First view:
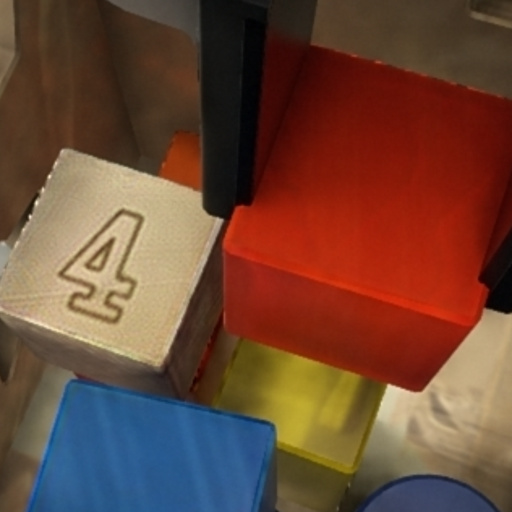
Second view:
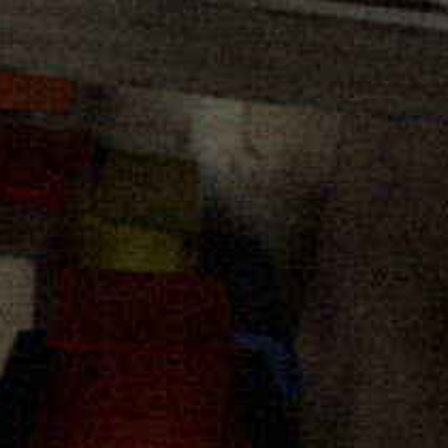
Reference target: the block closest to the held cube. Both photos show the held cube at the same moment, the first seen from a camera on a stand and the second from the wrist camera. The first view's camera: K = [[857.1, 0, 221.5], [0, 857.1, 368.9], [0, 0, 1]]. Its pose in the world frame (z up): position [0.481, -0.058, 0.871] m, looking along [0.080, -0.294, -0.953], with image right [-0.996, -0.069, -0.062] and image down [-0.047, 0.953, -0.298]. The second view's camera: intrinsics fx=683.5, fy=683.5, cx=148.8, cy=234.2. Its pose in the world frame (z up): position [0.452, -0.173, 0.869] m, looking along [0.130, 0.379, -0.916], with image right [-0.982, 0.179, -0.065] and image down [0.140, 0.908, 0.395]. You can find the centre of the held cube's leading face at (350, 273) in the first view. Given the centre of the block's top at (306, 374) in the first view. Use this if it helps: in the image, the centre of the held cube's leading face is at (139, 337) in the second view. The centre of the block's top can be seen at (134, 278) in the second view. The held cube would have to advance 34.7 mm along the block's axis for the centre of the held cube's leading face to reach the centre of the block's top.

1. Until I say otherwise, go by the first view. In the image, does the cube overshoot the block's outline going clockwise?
No.

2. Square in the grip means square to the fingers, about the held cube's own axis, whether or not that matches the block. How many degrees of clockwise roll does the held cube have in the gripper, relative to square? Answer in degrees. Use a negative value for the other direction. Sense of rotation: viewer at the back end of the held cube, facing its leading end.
-1

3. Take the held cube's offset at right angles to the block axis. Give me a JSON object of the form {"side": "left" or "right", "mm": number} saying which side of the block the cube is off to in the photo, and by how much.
{"side": "right", "mm": 4.3}

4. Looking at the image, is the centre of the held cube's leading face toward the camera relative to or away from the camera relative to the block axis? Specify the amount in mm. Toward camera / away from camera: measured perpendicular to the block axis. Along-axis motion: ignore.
away, 5.1 mm

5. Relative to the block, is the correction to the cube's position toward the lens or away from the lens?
Toward the lens

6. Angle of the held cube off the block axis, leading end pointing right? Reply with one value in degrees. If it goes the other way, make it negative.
-3
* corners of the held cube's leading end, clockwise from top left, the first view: (284, 159), (473, 215), (422, 397), (221, 333)
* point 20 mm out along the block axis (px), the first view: (310, 337)
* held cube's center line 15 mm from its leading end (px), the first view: (366, 224)
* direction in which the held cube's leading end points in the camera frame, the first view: [0.01, 0.30, 0.96]
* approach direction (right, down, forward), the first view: [0.06, 0.30, 0.95]
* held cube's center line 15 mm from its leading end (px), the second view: (136, 383)
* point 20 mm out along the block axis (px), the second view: (126, 321)
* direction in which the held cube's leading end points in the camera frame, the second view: [0.01, -0.39, 0.92]
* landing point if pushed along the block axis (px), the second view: (150, 258)
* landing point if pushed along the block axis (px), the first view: (334, 351)

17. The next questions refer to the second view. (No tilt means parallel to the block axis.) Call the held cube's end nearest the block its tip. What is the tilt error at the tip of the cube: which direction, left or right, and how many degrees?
Left, 3°

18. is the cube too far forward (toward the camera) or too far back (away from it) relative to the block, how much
too far forward, 5.9 mm

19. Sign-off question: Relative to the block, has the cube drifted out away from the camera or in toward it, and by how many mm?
In toward the camera, 5.9 mm
